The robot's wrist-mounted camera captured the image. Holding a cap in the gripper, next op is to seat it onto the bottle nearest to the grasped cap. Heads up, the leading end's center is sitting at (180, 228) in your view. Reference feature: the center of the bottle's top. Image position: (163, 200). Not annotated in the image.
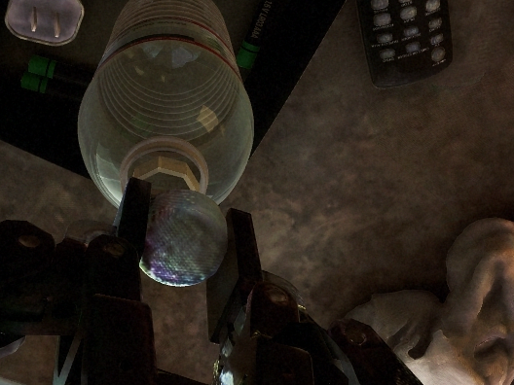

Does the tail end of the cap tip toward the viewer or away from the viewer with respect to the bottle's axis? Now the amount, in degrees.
Away, 0.4°
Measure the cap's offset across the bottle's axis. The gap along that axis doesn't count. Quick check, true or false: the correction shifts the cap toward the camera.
True
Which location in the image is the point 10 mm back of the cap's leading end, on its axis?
(180, 248)
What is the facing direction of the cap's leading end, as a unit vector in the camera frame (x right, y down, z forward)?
[-0.01, -0.42, 0.91]
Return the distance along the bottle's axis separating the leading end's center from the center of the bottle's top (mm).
5.1 mm
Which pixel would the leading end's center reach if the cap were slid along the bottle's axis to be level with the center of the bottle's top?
(180, 219)
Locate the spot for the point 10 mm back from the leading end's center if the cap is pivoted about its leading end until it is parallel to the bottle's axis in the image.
(180, 248)
